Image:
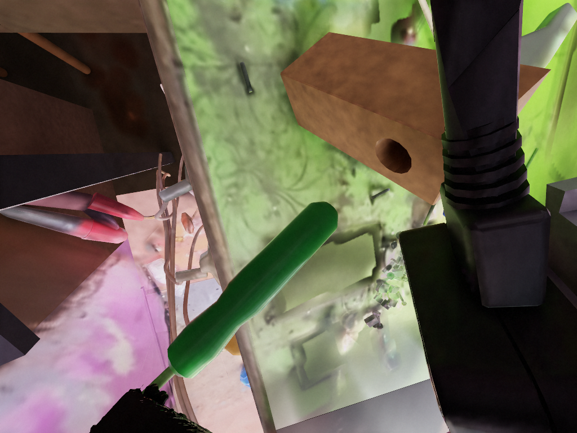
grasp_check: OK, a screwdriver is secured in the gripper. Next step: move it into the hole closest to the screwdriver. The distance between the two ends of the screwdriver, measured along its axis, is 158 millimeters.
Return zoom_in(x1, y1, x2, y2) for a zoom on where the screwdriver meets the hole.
zoom_in(220, 120, 470, 370)
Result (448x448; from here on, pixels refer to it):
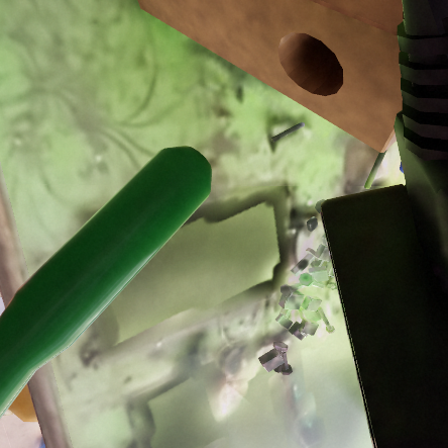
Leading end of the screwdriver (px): (196, 160)
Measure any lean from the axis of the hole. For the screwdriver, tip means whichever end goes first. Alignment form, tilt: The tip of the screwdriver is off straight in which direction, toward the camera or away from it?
The tip is off straight by 13° away from the camera.
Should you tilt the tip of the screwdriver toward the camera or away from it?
toward
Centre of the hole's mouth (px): (308, 65)
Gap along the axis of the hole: 33.7 mm
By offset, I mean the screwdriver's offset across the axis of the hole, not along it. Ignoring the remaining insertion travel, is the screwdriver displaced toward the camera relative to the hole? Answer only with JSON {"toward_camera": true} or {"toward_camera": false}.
{"toward_camera": false}
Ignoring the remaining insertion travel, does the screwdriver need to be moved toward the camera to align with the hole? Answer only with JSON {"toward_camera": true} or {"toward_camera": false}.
{"toward_camera": true}
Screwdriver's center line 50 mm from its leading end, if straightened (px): (49, 293)
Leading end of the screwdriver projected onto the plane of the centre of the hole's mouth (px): (290, 75)
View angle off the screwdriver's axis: 64 deg
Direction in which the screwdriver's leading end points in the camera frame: [0.70, -0.66, 0.28]
